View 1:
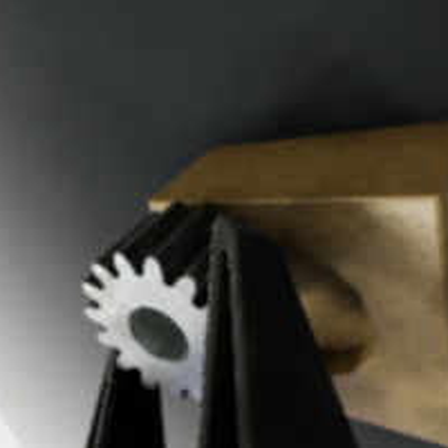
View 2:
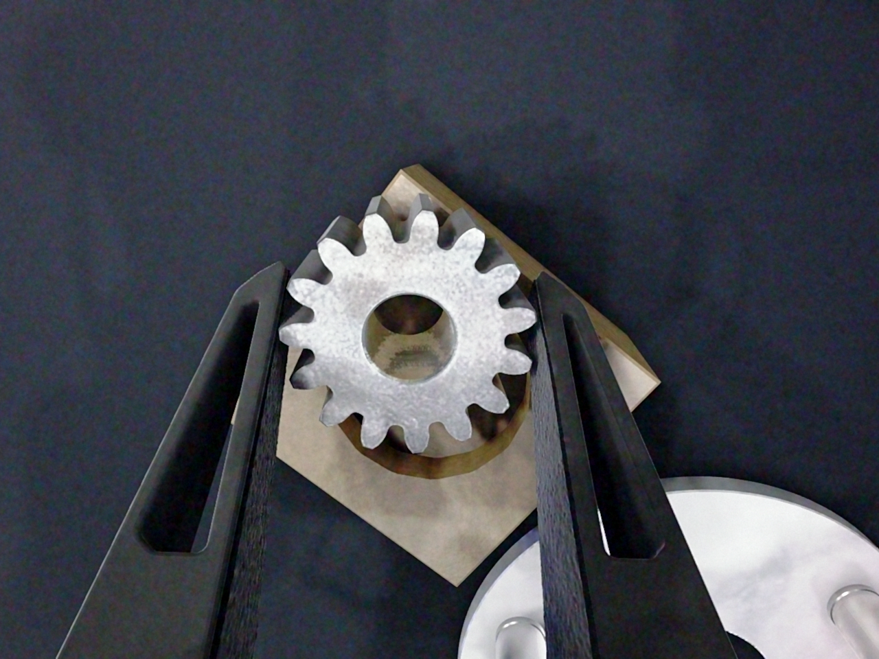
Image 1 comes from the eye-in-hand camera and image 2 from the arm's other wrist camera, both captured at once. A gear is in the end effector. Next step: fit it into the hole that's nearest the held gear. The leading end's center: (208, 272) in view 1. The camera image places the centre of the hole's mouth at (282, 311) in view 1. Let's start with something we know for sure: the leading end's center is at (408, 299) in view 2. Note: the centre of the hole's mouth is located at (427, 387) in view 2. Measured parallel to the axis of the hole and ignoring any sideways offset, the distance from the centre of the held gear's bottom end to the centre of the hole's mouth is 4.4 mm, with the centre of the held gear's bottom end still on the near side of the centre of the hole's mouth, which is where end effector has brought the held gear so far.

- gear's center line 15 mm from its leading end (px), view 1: (179, 307)
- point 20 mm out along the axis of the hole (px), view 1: (246, 369)
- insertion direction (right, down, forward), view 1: [0.57, -0.53, 0.62]
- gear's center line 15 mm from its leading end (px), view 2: (408, 321)
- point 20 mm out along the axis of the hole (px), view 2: (417, 427)
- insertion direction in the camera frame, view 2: [0.07, -0.28, 0.96]
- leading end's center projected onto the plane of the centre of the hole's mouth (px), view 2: (410, 294)
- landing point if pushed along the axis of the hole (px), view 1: (216, 262)

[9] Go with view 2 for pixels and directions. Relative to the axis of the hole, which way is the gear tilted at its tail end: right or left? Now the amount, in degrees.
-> right, 7 degrees

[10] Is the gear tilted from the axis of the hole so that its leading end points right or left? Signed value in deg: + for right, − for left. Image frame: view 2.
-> -7

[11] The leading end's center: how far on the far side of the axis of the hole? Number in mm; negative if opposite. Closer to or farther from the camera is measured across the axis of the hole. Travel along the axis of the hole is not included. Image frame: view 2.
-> -18.4

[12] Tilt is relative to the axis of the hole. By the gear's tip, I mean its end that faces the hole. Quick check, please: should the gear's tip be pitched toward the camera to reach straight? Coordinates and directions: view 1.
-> Yes

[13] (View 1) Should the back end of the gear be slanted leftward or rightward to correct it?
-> It should be slanted leftward.

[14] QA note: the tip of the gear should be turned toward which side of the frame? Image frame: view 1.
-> Right
